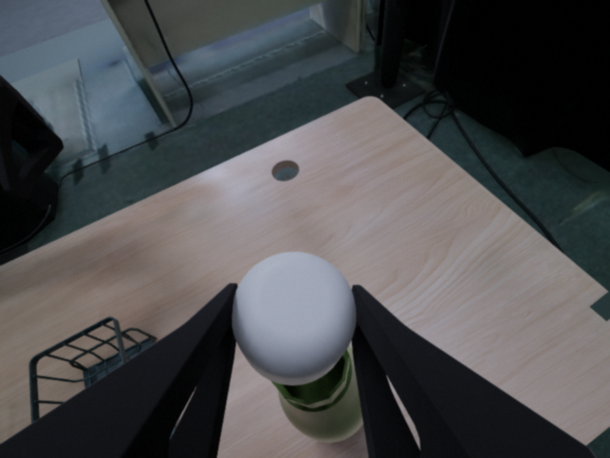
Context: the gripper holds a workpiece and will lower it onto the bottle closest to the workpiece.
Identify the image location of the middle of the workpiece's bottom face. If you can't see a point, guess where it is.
(293, 325)

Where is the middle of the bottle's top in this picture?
(307, 357)

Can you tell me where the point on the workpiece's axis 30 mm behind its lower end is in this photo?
(295, 300)

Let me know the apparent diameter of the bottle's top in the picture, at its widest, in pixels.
88 px

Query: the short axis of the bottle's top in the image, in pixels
81 px

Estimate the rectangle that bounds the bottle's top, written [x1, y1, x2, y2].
[266, 316, 348, 404]

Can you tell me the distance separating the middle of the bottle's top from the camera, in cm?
15.7 cm

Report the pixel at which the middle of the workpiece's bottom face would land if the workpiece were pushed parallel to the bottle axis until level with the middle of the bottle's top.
(301, 341)

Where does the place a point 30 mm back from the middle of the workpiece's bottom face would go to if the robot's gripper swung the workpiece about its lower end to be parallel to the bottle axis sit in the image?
(280, 299)

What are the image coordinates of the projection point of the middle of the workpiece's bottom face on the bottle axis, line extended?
(299, 344)

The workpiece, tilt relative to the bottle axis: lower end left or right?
Left

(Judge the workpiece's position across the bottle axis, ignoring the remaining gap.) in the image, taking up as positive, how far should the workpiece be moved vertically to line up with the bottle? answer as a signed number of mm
-7.4 mm

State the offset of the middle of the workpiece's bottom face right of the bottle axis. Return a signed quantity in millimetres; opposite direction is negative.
-2.6

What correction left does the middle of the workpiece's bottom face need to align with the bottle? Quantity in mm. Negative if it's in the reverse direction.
-2.6

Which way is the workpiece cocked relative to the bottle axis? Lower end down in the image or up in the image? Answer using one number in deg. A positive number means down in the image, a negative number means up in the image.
-0.7
